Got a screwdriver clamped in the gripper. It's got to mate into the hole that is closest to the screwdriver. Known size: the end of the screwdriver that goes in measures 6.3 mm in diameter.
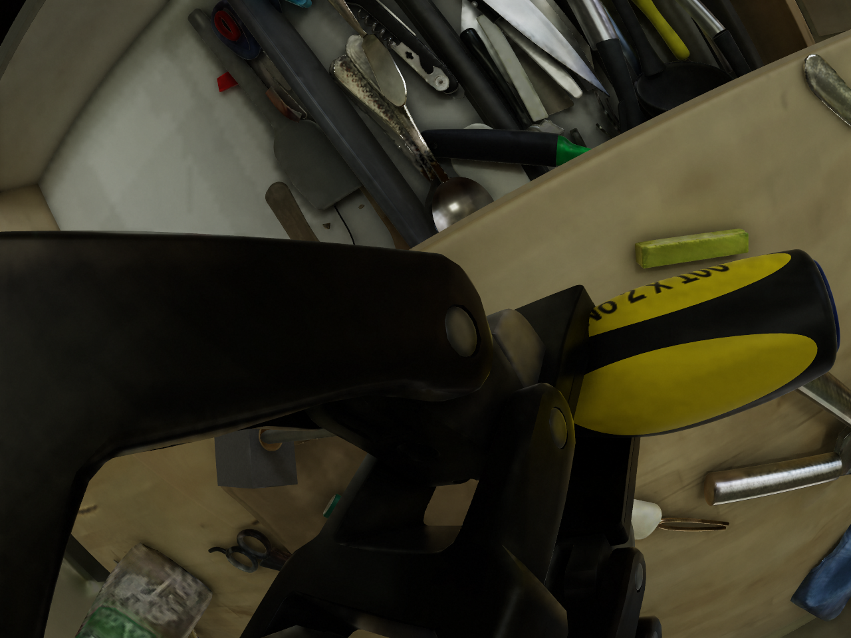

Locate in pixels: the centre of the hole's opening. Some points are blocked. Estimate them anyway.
(271, 436)
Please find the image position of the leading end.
(261, 437)
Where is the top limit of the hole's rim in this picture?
(269, 423)
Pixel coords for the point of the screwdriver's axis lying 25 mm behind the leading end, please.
(288, 434)
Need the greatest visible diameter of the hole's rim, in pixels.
26
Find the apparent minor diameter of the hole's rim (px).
21
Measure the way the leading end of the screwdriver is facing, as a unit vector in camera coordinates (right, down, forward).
[-0.73, 0.28, 0.62]
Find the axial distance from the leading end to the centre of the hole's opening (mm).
1.6
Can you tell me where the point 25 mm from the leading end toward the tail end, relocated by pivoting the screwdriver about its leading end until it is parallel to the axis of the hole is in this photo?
(293, 434)
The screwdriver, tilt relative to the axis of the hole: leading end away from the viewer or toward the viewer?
Away
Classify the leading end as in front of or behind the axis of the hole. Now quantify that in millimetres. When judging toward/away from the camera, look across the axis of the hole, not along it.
6.5 mm in front
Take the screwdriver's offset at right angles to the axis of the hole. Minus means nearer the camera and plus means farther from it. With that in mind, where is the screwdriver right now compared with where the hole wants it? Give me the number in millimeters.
-6.5 mm
